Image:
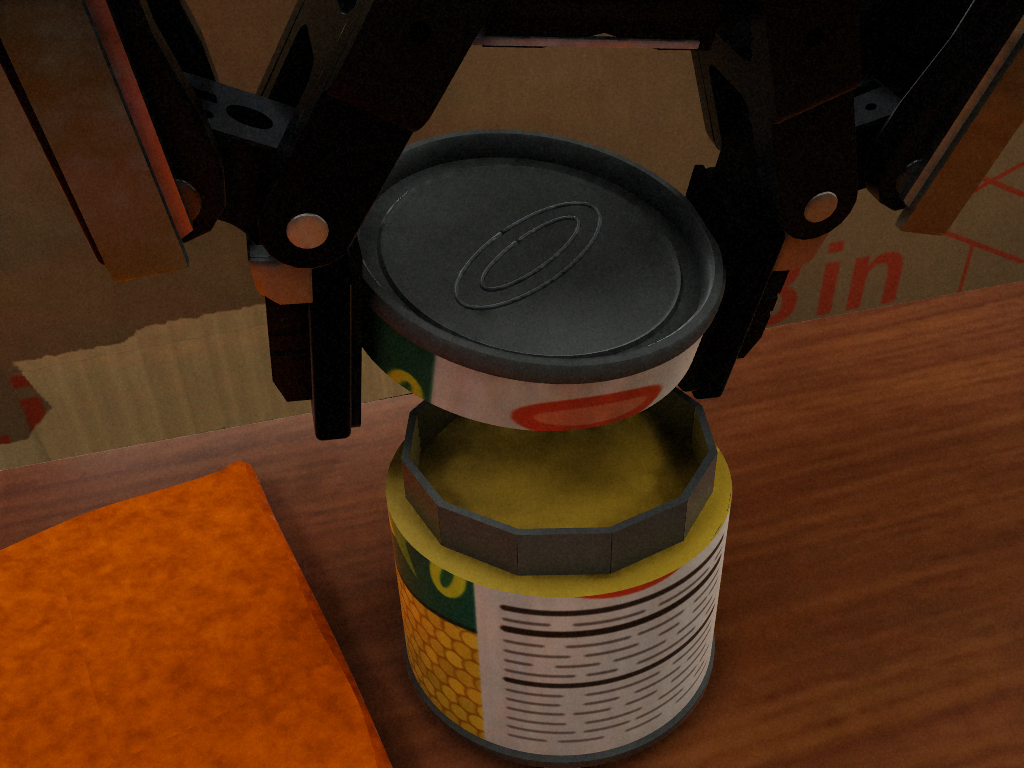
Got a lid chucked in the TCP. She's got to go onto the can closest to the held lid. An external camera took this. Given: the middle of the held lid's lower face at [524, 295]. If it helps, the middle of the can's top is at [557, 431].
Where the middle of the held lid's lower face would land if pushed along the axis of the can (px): [526, 397]
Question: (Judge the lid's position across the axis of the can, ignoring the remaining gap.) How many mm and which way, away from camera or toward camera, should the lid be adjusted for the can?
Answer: 11.4 mm toward the camera.
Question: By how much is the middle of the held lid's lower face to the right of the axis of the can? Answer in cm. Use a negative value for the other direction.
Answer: -0.55
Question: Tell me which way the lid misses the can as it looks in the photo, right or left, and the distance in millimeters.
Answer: Left, 5.5 millimeters
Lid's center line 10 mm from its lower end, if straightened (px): [522, 242]
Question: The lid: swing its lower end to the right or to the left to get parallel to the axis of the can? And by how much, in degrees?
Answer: 10° right
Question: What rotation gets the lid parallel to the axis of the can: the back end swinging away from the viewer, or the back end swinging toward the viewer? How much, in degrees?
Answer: 14° away
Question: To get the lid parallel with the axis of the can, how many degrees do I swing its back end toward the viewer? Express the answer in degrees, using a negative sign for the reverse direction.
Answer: -14
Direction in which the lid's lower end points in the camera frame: [-0.14, 0.69, 0.71]
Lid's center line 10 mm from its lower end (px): [532, 250]
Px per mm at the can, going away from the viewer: 3.2
